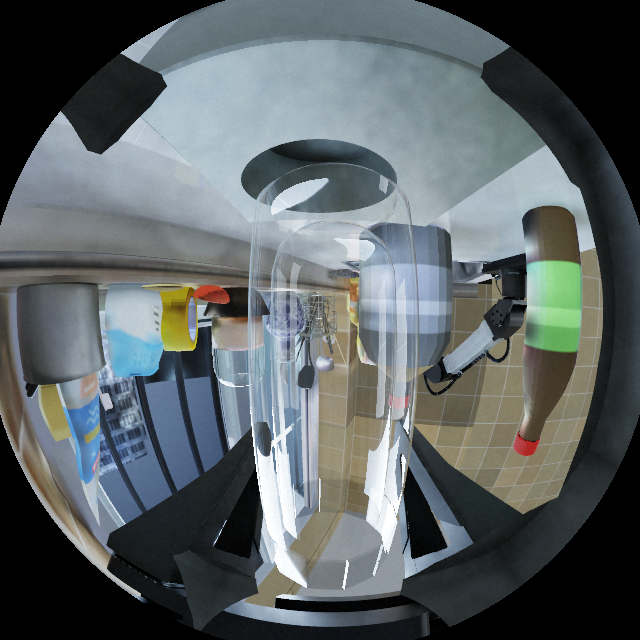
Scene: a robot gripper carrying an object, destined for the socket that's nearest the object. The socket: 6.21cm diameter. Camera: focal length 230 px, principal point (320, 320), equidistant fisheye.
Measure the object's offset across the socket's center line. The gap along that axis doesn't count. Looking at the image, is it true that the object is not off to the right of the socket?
No
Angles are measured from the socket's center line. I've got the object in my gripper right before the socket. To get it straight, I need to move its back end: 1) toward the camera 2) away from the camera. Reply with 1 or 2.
2
